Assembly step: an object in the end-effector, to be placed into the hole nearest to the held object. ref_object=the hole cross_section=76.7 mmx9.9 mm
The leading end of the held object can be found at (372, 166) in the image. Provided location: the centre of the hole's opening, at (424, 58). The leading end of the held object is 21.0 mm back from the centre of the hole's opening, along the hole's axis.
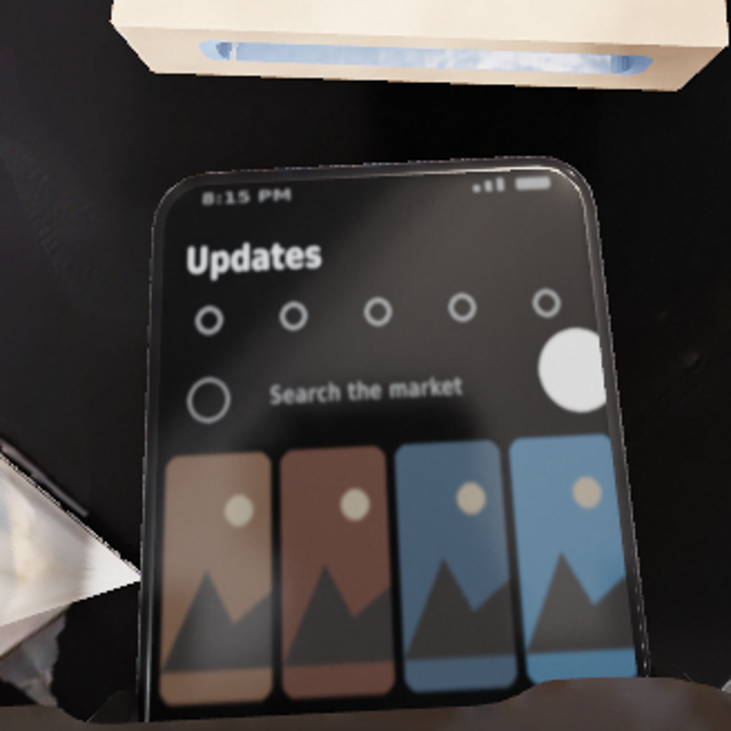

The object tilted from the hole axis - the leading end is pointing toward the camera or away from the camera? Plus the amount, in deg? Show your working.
If it were straight, the object would be seen about 78° from end-on
It's seen about 79° from end-on
Its tail end leans 79 - 78 = 1° away from the camera, so its leading end points toward the camera
Answer: toward, 1 deg
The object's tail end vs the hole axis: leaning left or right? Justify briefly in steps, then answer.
Leading end at (372, 166)
50 mm back along its center line: (385, 477)
If it were straight, that would be at (358, 478)
The difference has a component of 27.0 px right
At about 6.35 px/mm, that's 27.0 / 6.35 = 4.3 mm
Its tail end leans asin(4.3 / 50) = 5° that way, so its leading end points left
Answer: right
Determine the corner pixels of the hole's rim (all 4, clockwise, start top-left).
(212, 41), (639, 56), (625, 74), (222, 60)
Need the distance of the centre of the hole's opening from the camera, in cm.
15.4 cm
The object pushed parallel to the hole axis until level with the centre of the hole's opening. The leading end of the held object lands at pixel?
(377, 53)
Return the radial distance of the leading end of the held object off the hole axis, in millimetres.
8.8 mm
